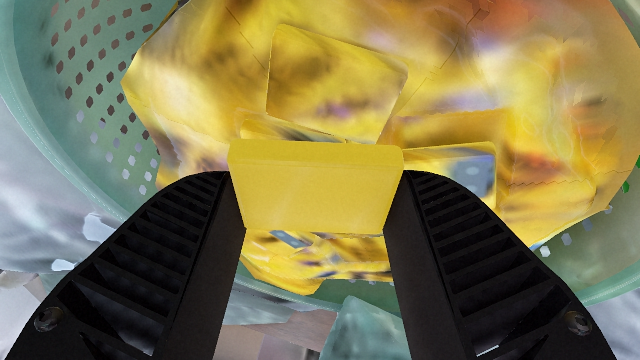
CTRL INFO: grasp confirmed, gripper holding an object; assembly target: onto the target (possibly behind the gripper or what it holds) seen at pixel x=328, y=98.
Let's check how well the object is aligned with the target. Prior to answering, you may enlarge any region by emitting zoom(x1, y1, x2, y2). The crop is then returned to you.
zoom(150, 0, 510, 360)
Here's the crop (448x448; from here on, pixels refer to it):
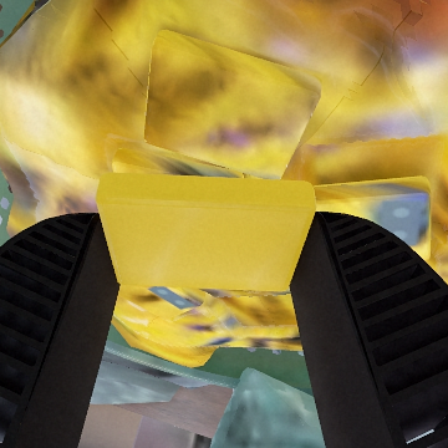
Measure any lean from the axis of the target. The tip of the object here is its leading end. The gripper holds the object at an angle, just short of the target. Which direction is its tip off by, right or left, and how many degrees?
Left, 10.8 degrees
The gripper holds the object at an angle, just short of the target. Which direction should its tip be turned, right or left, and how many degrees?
Right, 10.8 degrees
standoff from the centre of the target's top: 30 mm
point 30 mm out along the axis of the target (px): (192, 213)
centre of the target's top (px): (222, 122)
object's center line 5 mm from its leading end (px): (204, 244)
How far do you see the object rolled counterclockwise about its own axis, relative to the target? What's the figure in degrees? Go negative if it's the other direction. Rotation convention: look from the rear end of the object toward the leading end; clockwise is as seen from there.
9.1
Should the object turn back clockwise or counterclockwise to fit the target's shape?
clockwise
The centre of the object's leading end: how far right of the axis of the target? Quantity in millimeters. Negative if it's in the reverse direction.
3
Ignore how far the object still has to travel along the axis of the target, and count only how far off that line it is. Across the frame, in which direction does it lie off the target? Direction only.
right
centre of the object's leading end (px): (205, 225)
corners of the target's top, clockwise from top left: (150, 40), (323, 94), (278, 185), (141, 144)
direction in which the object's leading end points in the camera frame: [0.03, -0.80, 0.61]
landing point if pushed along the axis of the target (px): (232, 132)
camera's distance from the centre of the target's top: 11.3 cm
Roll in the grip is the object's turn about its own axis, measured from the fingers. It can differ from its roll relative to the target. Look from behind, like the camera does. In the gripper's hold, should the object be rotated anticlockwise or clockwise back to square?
It should be rotated anticlockwise by 1.6 degrees.
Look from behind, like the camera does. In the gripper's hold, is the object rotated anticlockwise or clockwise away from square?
It's rotated clockwise by 1.6 degrees.
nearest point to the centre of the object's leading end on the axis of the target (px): (192, 214)
